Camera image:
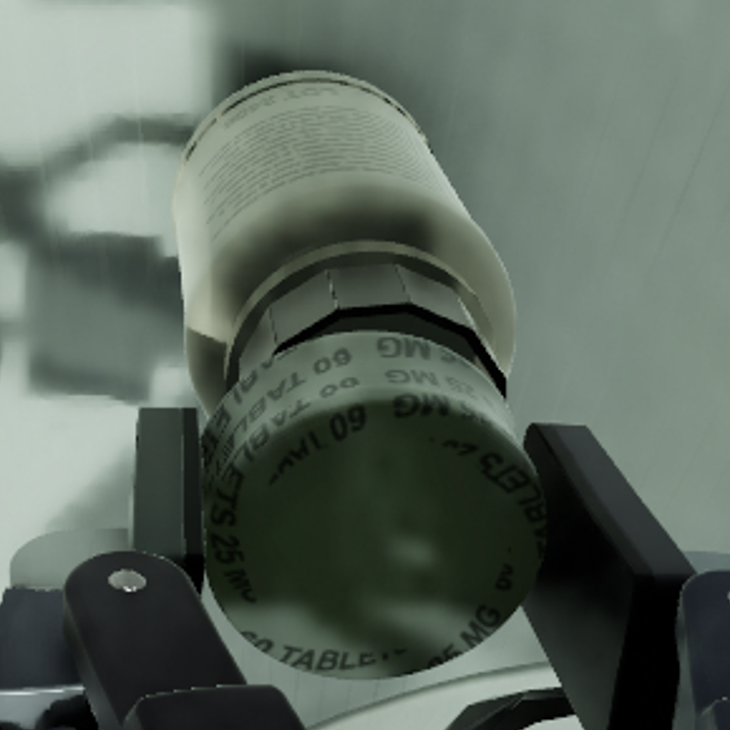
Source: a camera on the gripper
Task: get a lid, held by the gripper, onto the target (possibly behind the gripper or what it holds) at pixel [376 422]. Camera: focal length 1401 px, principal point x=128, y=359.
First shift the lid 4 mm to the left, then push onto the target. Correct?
No. That move goes the wrong way. Move the lid 4 mm to the right. Then push it straight on.
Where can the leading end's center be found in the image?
x=356, y=477
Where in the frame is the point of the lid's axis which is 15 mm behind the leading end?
x=375, y=549
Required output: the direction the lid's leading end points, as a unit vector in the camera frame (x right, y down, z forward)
[0.00, -0.46, 0.89]
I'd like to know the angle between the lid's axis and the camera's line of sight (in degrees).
33°
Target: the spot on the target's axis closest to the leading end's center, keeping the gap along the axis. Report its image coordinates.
x=390, y=464
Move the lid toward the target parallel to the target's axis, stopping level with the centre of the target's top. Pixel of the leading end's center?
x=344, y=434
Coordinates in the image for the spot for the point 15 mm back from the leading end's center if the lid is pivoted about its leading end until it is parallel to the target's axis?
x=376, y=548
